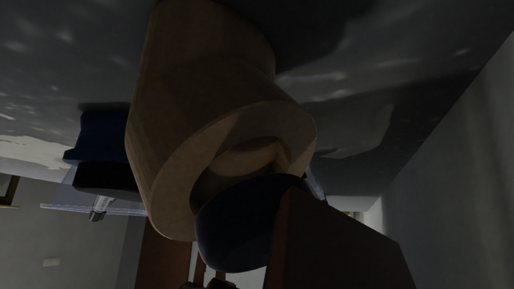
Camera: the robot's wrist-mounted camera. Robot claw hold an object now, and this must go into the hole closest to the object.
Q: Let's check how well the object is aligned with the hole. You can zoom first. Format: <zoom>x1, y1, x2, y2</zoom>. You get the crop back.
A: <zoom>150, 79, 360, 289</zoom>
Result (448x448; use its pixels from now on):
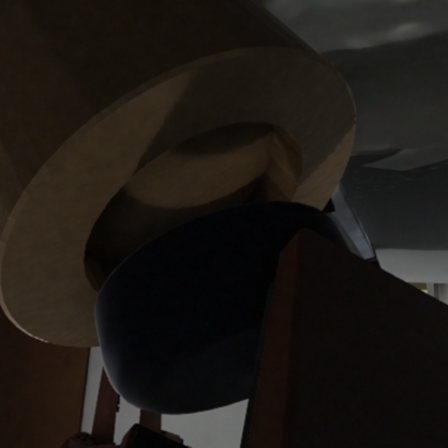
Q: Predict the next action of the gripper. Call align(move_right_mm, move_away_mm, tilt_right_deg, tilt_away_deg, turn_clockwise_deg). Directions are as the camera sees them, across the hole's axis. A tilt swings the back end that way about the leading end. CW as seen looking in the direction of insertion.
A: align(2.4, -0.4, 12, 2, 0)
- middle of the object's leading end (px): (220, 278)
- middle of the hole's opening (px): (202, 219)
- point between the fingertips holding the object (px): (292, 407)
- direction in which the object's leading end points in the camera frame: [-0.33, -0.71, 0.63]
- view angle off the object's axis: 64°
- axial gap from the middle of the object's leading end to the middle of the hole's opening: 8.9 mm
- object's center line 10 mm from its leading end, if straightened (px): (262, 339)
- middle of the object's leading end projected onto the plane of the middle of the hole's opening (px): (189, 230)
